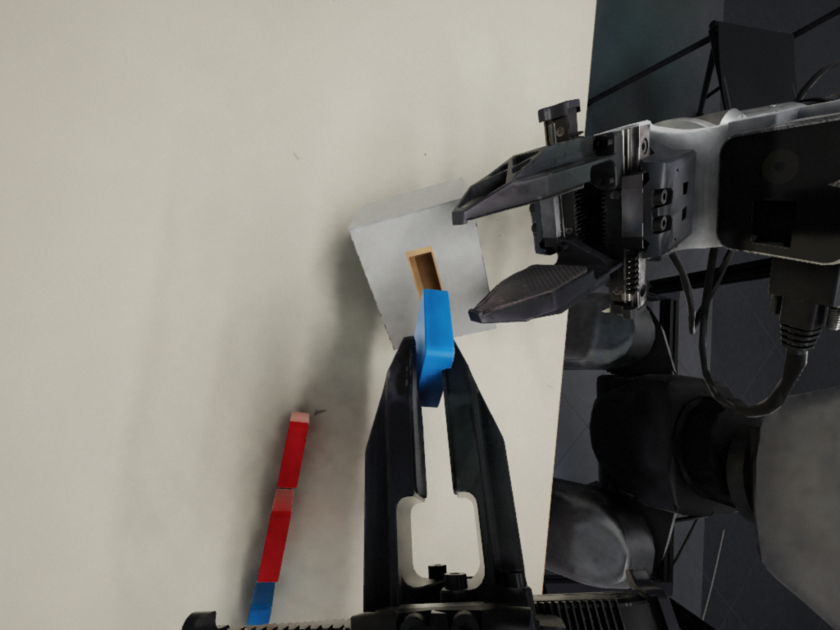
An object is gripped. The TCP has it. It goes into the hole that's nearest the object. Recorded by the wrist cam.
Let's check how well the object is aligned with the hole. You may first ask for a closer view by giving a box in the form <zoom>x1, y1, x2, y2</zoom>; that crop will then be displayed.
<zoom>330, 230, 530, 430</zoom>
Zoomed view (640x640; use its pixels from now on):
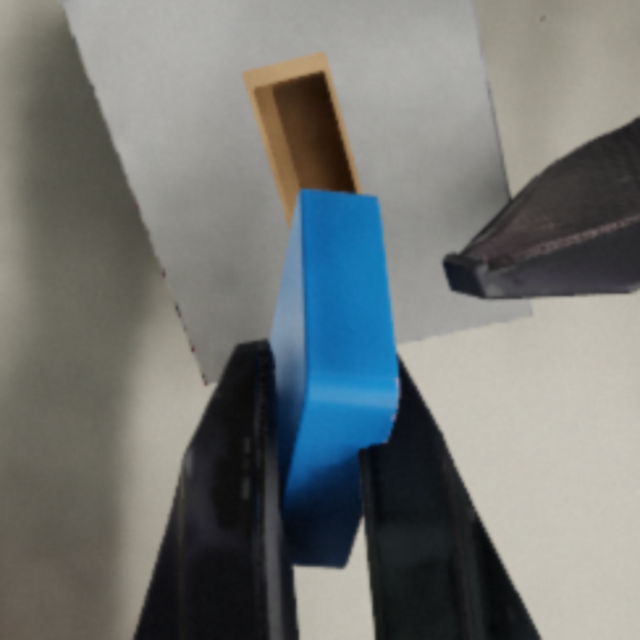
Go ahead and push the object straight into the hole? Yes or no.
No. Tilt the object's rear end 12° closer to the camera, pivoting on its leading end. Roll it 23° counterclockwise, as seen from its rear end. Shift the object 2 mm closer to the camera. Then slide it straight in.
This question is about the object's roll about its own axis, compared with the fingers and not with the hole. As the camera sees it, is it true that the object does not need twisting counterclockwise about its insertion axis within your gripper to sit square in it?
No
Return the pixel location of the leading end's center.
[317, 281]
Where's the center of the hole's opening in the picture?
[318, 185]
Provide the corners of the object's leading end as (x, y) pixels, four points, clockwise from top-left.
[299, 180], [378, 188], [333, 367], [265, 361]
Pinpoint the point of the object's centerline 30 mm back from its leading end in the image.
[326, 477]
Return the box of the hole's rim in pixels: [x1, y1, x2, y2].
[252, 70, 378, 288]
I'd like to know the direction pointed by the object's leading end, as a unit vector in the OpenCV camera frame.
[-0.01, -0.69, 0.73]
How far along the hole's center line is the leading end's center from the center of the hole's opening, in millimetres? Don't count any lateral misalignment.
23 mm
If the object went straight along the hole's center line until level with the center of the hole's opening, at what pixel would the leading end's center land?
[316, 199]
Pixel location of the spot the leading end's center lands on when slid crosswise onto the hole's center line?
[320, 266]
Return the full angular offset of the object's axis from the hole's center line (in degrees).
12°
